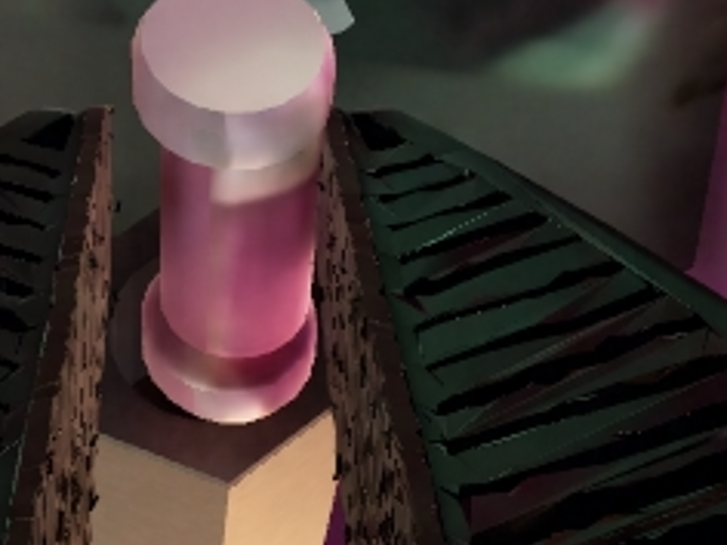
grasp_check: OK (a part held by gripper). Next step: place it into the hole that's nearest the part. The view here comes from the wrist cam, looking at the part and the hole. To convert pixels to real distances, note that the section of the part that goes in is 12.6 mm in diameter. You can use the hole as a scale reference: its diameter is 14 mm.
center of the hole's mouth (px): (203, 332)
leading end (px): (227, 353)
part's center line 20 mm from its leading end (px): (243, 195)
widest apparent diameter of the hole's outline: 189 px
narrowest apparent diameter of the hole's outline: 170 px
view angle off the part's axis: 31 degrees
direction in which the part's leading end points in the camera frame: [0.00, 0.65, 0.76]
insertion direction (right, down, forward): [0.02, 0.56, 0.83]
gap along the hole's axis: 1.3 mm
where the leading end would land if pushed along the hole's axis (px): (226, 361)
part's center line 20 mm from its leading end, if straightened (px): (239, 224)
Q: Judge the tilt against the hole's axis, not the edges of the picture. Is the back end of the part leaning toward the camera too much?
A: No
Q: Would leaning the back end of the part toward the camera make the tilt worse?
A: No
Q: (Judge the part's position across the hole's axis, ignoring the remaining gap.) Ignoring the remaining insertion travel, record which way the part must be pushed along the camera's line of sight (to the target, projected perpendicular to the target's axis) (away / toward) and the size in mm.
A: Away, 2.2 mm
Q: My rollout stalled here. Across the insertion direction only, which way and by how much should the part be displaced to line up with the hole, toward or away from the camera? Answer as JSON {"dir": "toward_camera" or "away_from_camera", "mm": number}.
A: {"dir": "away_from_camera", "mm": 2.2}
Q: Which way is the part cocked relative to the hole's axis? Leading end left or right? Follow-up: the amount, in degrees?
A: 0 degrees
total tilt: 6 degrees
